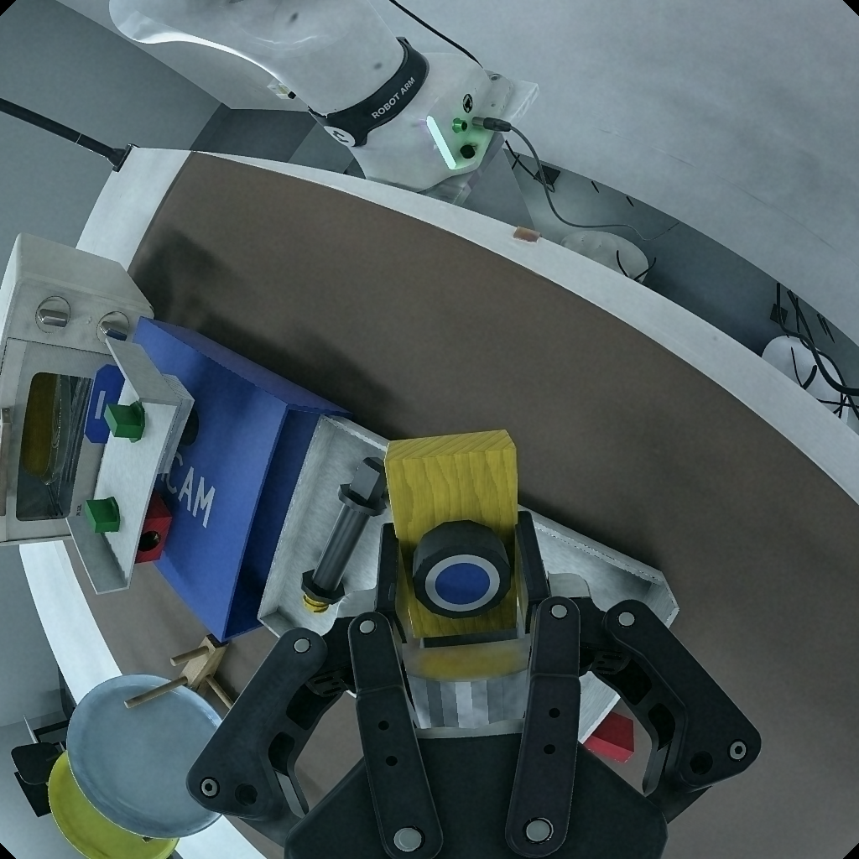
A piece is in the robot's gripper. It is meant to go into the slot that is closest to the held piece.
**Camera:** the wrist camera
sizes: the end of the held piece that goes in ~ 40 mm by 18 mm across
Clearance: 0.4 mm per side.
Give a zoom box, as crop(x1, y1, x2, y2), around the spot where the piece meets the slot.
crop(290, 360, 610, 680)
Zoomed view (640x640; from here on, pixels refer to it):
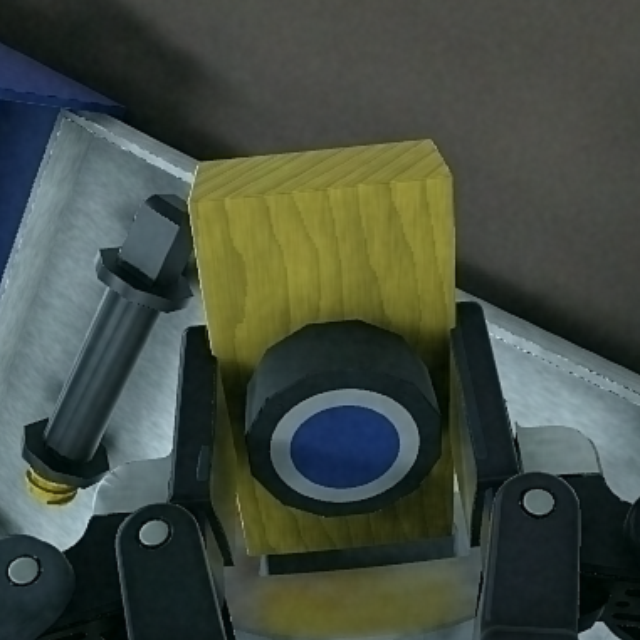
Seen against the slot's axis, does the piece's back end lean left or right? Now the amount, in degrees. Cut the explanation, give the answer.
0°
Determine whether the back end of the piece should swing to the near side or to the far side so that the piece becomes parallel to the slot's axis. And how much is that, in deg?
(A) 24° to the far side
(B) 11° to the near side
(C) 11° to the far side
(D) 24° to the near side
A
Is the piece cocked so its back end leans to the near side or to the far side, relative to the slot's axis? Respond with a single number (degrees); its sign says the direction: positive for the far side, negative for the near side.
-24
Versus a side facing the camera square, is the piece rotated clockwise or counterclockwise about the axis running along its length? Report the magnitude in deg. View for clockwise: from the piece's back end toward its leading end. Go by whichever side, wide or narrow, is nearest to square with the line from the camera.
counterclockwise, 1°
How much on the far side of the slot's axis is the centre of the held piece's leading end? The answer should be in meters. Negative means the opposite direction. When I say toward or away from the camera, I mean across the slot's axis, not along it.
+0.0019
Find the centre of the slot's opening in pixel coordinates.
(362, 549)
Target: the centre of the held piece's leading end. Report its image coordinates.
(347, 518)
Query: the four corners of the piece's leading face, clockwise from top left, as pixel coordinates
(250, 497), (438, 478), (453, 536), (248, 557)
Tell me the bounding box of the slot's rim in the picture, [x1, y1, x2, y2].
[258, 521, 470, 576]
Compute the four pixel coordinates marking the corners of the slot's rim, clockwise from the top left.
(263, 540), (454, 521), (470, 555), (258, 576)
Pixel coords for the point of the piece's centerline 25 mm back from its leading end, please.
(340, 424)
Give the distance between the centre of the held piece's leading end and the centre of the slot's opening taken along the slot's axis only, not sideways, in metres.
0.0066 m
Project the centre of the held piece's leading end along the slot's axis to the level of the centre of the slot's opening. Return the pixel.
(350, 546)
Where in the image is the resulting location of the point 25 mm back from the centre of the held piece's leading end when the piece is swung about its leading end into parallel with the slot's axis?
(338, 401)
